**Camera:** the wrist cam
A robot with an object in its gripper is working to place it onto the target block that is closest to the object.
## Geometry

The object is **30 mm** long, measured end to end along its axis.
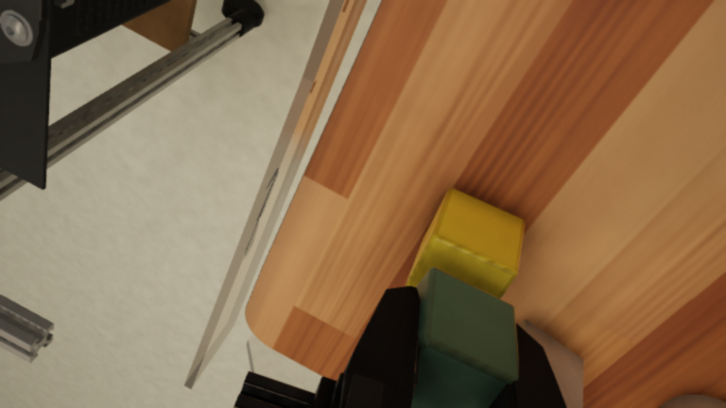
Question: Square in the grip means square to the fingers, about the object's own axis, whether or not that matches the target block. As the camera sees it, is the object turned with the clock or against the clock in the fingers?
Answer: with
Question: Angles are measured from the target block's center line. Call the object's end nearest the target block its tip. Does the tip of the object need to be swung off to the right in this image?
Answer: Yes.
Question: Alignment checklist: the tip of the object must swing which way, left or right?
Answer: right
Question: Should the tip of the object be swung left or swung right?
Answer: It should be swung right.
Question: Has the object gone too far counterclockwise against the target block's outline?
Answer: No
